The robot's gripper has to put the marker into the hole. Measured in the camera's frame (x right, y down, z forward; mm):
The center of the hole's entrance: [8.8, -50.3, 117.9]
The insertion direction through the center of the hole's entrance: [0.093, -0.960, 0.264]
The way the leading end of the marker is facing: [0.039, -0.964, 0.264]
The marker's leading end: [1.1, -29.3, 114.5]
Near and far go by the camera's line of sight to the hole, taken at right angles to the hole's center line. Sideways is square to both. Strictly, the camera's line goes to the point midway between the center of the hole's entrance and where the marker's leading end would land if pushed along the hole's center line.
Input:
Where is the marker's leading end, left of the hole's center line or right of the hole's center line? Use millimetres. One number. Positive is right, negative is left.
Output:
-5.7

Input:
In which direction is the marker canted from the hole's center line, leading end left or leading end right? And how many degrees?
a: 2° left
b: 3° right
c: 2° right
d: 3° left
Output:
d

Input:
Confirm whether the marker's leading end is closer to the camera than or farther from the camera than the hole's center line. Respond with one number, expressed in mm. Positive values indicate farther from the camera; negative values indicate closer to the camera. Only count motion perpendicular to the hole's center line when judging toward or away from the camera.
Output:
2.4
